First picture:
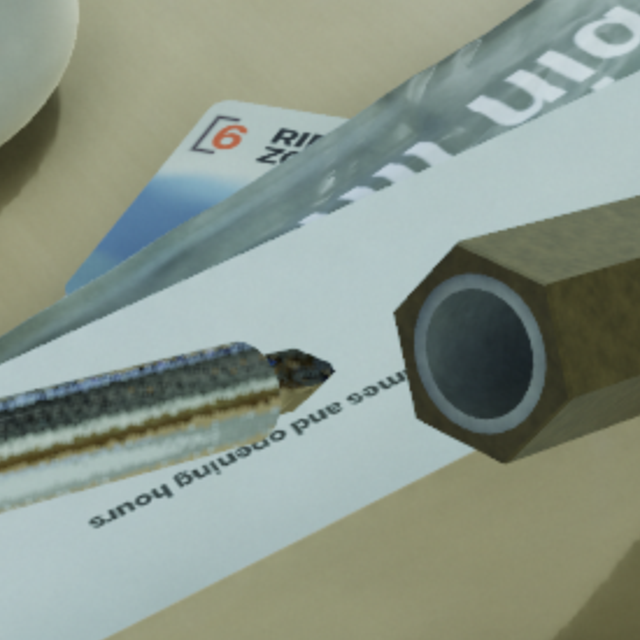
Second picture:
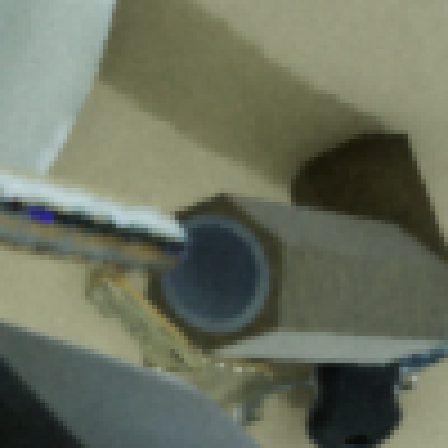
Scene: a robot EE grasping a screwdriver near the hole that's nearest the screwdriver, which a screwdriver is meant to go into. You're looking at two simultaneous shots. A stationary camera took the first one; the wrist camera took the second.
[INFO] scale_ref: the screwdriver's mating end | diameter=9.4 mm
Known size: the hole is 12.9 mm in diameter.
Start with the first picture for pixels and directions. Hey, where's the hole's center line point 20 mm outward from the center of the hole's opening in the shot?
(348, 394)

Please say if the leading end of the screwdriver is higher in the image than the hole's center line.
yes

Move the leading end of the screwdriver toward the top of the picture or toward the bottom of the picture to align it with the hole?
down

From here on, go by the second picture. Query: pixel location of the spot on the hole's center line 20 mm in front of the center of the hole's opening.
(140, 264)

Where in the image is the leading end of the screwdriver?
(186, 249)

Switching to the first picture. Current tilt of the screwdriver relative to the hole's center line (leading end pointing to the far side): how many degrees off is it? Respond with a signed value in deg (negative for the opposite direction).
-3

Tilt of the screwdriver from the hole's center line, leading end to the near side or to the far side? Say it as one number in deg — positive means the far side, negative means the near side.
-3

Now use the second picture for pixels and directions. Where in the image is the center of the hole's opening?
(212, 272)

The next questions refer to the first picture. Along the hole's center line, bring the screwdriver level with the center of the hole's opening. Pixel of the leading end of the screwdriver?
(437, 338)

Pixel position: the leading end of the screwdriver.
(331, 369)

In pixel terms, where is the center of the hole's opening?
(478, 354)

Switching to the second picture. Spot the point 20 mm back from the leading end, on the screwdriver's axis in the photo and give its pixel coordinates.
(115, 232)

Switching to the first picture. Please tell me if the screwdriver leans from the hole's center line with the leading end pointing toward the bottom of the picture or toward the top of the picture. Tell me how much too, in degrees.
down, 1°

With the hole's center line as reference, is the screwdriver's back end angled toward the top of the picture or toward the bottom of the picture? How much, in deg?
up, 1°

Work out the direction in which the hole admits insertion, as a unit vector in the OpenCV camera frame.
[0.67, -0.20, 0.72]

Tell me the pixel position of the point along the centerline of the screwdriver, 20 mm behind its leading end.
(176, 409)

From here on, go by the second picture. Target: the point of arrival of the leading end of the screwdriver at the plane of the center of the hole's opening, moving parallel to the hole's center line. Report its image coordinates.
(244, 257)

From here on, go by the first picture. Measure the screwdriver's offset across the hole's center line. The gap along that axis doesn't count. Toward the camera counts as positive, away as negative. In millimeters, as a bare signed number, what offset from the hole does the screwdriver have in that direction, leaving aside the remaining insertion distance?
-4.3

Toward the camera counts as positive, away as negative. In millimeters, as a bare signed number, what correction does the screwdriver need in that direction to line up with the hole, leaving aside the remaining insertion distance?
4.3
